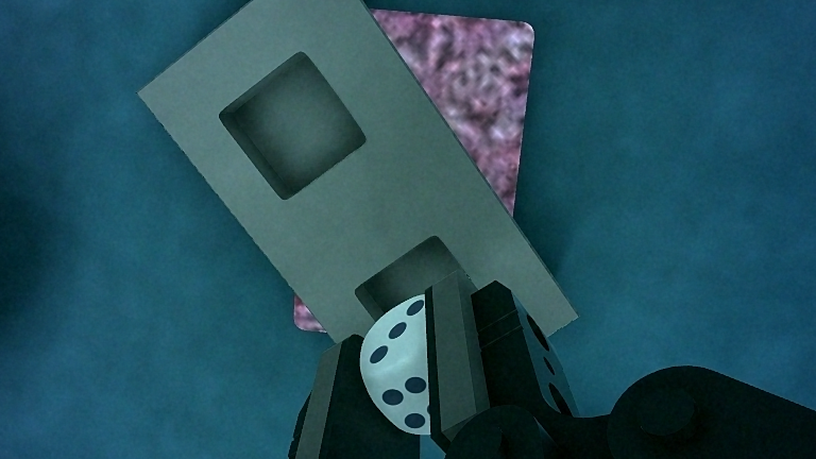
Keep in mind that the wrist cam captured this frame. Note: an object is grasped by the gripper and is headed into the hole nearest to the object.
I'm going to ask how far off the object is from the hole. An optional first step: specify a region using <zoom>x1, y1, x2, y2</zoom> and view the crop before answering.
<zoom>270, 149, 580, 459</zoom>
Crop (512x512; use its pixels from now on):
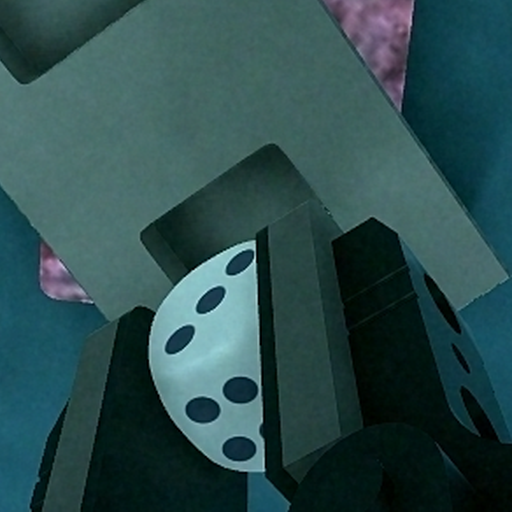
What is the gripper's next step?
Swing the object's back end 13.6° closer to the camera, pivoting on its leading end. Then guide it straight in.
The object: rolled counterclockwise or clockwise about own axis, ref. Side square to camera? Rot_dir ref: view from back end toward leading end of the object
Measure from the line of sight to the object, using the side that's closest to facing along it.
counterclockwise
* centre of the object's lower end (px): (254, 304)
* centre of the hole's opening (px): (253, 253)
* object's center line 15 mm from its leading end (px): (259, 390)
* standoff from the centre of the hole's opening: 18.4 mm
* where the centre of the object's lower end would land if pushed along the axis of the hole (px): (251, 251)
